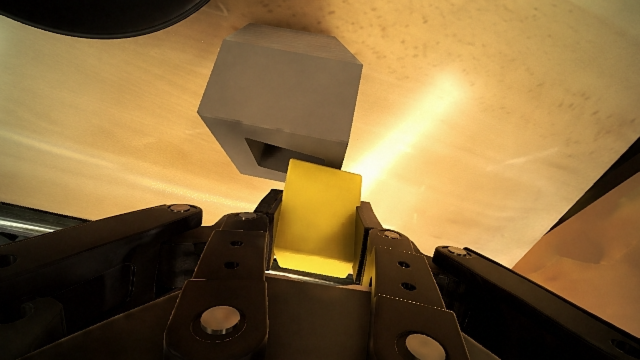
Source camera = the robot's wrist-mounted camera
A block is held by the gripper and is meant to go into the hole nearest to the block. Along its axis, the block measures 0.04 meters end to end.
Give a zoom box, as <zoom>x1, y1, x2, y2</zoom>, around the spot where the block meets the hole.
<zoom>140, 70, 400, 330</zoom>
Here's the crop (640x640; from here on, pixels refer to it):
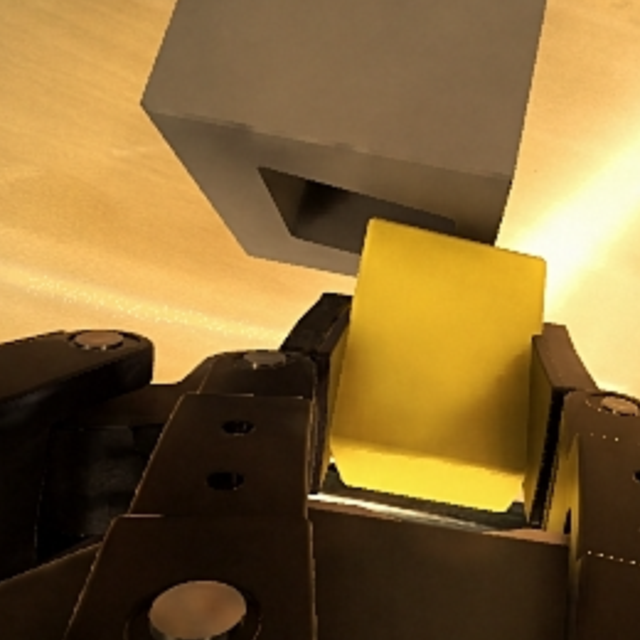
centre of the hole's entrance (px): (365, 229)

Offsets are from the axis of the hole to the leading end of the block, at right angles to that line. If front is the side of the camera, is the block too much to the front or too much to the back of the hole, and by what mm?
Too much to the back, 2.9 mm.

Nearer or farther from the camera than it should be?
farther

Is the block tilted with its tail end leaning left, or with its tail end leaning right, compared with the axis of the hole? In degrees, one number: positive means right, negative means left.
+2.8

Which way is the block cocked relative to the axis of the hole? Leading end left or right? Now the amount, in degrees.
left, 2.8°
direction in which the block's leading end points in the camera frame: [0.13, -0.88, 0.45]
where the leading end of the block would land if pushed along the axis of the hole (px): (459, 255)
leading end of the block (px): (455, 276)

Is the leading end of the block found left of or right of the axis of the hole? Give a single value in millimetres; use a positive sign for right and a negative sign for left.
+19.0

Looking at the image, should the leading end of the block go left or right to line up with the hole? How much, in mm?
left, 19.0 mm
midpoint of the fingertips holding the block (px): (441, 351)
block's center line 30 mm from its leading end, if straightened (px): (423, 430)
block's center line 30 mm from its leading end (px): (435, 427)

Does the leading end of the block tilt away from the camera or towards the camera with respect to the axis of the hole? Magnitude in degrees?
away, 9.8°
